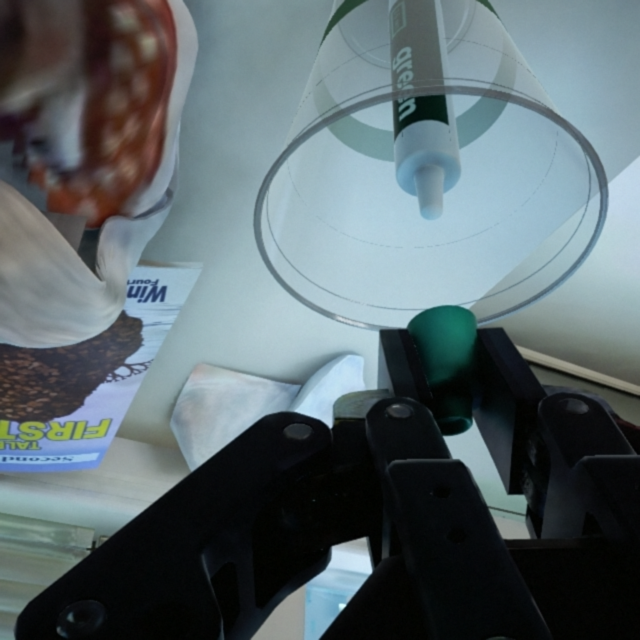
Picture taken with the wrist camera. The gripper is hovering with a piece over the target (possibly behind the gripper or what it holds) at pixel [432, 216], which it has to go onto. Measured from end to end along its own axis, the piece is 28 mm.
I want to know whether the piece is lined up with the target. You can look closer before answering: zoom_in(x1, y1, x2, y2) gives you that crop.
zoom_in(290, 120, 620, 450)
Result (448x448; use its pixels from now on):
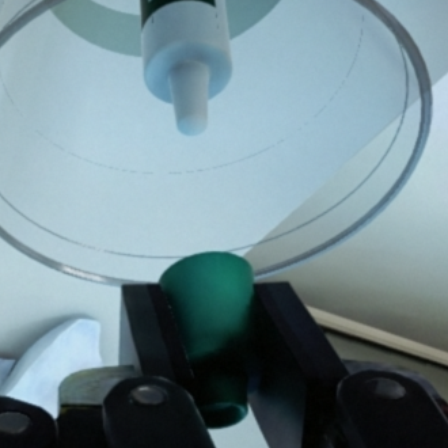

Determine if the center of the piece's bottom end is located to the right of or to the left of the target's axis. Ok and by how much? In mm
Left, 1 mm

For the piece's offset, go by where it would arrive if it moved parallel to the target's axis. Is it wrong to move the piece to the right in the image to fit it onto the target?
No

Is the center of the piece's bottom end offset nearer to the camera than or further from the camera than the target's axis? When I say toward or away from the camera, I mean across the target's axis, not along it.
Further
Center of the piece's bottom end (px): (204, 278)
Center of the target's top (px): (193, 130)
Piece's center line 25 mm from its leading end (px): (216, 402)
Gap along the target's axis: 30 mm
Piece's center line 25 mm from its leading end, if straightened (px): (216, 401)
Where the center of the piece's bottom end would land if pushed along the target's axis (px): (192, 156)
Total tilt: 1°
